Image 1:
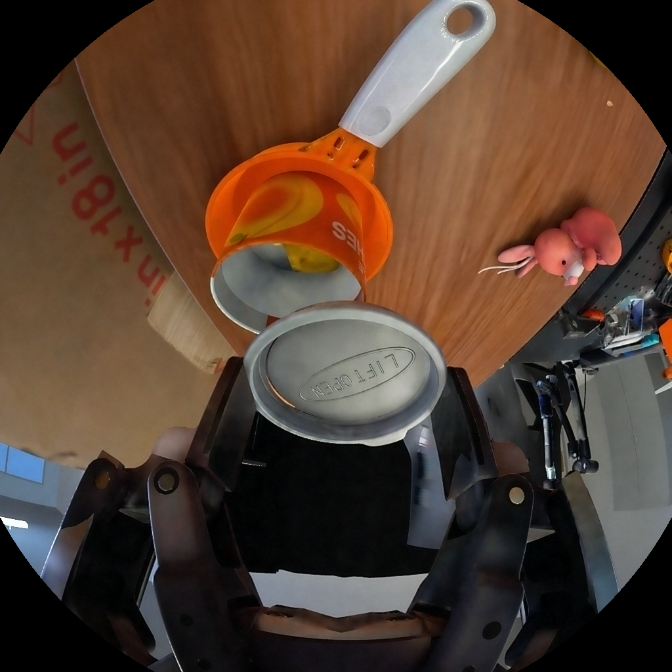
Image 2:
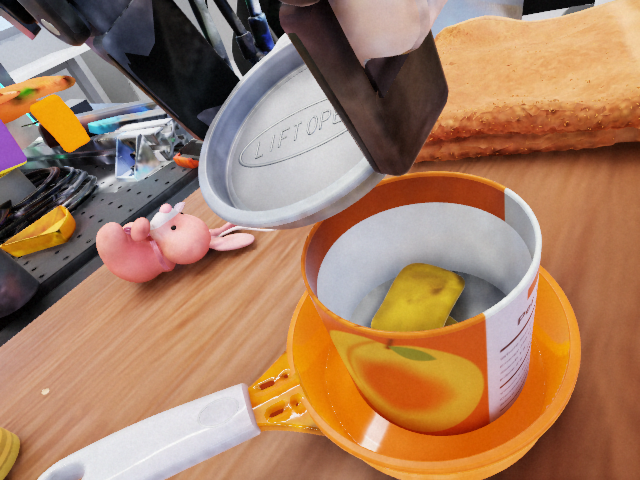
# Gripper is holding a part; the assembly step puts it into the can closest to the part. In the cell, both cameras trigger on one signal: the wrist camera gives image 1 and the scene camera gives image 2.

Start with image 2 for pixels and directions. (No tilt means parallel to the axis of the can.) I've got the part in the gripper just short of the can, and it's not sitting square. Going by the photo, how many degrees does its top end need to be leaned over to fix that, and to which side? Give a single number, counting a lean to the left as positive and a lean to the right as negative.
-13°
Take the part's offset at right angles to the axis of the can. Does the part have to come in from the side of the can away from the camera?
Yes
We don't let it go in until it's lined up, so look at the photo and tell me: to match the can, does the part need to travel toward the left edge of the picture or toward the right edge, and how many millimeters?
Toward the right edge, 17.2 mm
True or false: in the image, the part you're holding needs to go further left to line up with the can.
False
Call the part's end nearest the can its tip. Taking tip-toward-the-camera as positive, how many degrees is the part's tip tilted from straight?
-16 degrees
